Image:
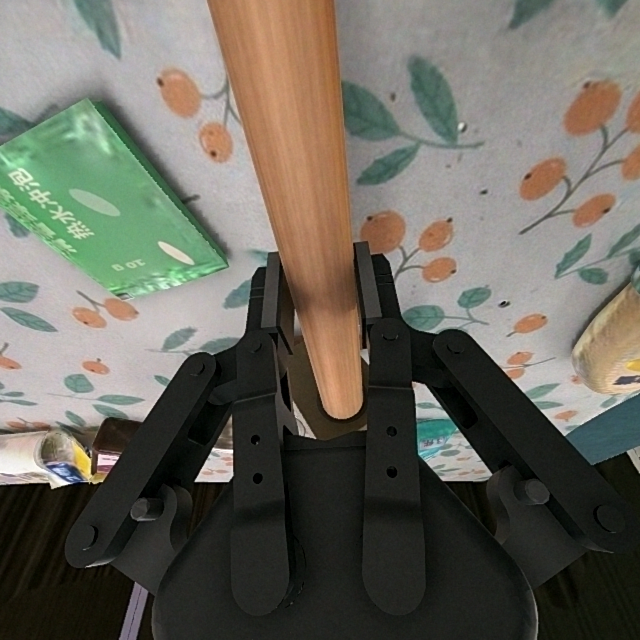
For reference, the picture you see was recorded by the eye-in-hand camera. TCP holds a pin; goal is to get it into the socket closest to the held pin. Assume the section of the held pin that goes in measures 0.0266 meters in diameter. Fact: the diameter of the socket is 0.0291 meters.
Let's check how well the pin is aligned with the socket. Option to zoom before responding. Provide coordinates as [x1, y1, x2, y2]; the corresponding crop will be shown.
[240, 290, 400, 450]
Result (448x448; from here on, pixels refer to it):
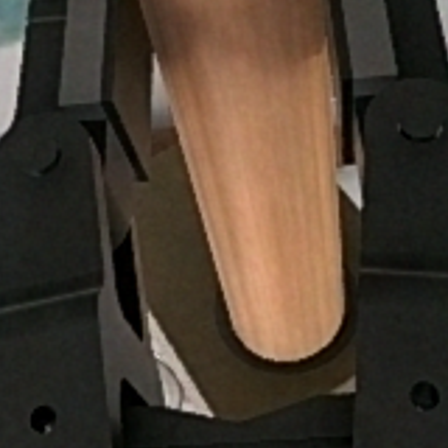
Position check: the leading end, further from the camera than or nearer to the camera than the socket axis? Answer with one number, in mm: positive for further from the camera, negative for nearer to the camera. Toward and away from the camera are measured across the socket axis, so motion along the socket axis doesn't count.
-2.7
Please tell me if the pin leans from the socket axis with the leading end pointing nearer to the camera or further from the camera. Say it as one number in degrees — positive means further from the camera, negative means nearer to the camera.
-2
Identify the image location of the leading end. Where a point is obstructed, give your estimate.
x=286, y=307
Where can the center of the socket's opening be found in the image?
x=286, y=302
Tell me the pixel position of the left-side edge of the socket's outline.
x=225, y=313
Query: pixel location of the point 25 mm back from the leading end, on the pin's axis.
x=277, y=252
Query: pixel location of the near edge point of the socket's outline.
x=297, y=361
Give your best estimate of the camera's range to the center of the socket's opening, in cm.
21.6 cm
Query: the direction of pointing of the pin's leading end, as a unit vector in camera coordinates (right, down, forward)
[0.14, 0.66, 0.74]
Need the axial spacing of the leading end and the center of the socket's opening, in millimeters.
2.8
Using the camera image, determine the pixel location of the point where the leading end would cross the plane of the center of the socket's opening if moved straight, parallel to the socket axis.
x=287, y=313
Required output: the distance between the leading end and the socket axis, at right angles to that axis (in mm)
2.7
